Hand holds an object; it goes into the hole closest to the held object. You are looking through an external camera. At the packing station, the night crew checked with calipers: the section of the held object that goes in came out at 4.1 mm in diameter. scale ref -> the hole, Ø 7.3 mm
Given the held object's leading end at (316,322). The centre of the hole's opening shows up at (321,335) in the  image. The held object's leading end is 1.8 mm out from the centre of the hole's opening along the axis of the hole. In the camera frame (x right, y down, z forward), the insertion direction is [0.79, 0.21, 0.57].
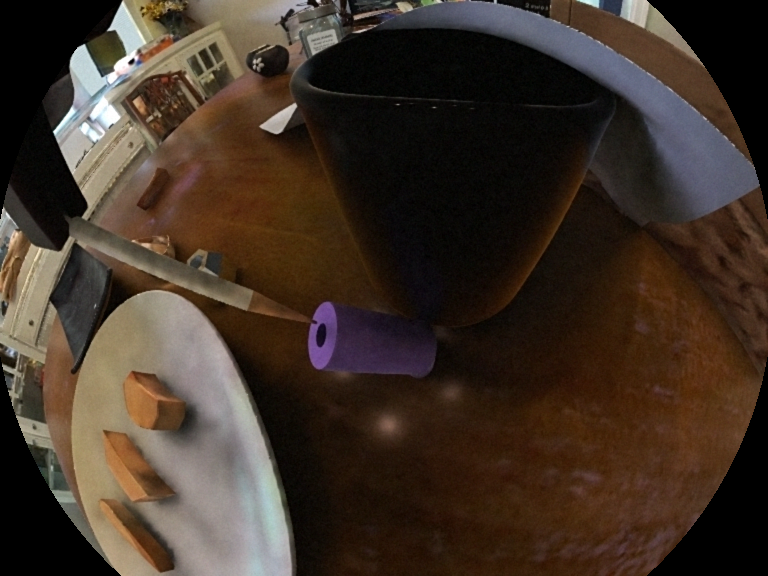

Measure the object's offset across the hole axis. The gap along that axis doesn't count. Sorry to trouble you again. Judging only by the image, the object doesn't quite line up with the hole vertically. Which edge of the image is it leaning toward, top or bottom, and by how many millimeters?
Top, 3.4 mm
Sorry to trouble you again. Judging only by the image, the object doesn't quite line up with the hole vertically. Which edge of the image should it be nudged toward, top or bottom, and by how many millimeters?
Bottom, 3.4 mm
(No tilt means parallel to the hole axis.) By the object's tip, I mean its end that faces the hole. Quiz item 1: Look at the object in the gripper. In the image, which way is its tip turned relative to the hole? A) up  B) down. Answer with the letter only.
B
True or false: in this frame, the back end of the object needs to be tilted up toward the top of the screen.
False
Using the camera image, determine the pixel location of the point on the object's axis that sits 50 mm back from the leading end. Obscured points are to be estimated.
(153,262)
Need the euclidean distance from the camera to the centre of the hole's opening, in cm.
8.1 cm
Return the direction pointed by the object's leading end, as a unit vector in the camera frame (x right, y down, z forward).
[0.78, 0.34, 0.53]
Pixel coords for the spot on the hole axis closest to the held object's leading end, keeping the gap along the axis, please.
(315,334)
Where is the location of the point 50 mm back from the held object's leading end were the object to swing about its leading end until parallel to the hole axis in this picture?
(145,286)
